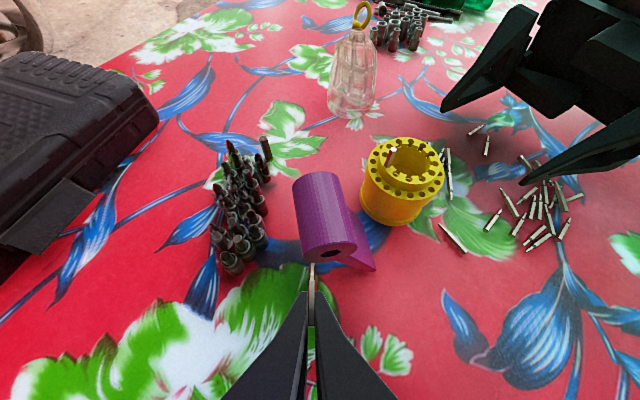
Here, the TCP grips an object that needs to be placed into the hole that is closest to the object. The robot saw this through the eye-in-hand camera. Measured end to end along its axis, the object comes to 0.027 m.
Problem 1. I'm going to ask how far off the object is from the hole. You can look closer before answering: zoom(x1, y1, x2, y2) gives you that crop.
zoom(270, 200, 380, 310)
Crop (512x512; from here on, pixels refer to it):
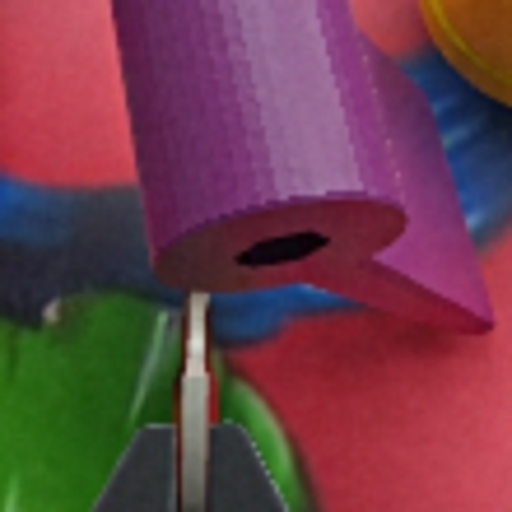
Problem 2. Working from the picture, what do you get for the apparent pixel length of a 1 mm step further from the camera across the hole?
3.0
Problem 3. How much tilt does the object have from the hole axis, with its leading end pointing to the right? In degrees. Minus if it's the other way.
+10
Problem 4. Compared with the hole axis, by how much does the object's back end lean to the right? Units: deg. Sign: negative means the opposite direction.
-10
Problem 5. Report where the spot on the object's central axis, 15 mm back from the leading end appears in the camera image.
(194, 448)
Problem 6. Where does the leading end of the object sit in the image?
(197, 293)
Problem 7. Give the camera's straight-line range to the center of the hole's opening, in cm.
12.0 cm
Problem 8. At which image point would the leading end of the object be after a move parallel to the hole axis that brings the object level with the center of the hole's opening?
(193, 273)
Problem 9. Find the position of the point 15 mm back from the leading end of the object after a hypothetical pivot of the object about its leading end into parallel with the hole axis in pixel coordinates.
(224, 447)
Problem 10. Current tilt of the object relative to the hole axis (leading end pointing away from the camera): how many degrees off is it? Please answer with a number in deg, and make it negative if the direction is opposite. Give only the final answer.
+4
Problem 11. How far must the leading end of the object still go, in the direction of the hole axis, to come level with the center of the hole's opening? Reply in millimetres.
2.1 mm
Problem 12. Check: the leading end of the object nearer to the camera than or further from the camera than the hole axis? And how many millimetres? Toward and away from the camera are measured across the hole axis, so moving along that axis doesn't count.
further, 1.8 mm
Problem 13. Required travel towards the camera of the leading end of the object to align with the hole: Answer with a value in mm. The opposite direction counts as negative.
+1.8
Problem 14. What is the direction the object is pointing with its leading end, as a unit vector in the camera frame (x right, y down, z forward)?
[0.00, -0.84, 0.55]
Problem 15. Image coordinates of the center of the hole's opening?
(282, 250)
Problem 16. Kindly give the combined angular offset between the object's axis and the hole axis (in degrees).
11°
